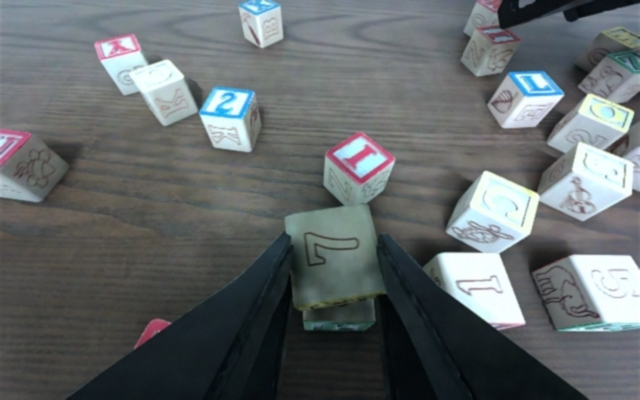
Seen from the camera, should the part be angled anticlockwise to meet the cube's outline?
No

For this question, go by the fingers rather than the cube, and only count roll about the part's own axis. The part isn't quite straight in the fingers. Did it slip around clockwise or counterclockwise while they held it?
It slipped around counterclockwise, 11 degrees.

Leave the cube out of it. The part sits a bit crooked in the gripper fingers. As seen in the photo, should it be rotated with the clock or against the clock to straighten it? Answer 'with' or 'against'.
with

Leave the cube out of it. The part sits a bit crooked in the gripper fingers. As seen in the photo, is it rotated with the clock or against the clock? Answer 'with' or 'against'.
against

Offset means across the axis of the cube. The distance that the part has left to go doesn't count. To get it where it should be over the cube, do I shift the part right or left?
right

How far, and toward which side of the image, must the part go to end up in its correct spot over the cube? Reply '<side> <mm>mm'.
right 4.7mm

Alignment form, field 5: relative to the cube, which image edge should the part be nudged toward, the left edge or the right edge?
Right edge

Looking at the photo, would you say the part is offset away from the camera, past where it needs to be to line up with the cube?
Yes

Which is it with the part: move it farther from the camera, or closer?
Move it closer to the camera, 4.6 mm.

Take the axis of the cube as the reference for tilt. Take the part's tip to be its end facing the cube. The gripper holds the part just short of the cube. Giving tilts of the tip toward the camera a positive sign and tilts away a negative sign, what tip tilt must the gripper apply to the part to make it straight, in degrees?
+8°

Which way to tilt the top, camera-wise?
Away from the camera.
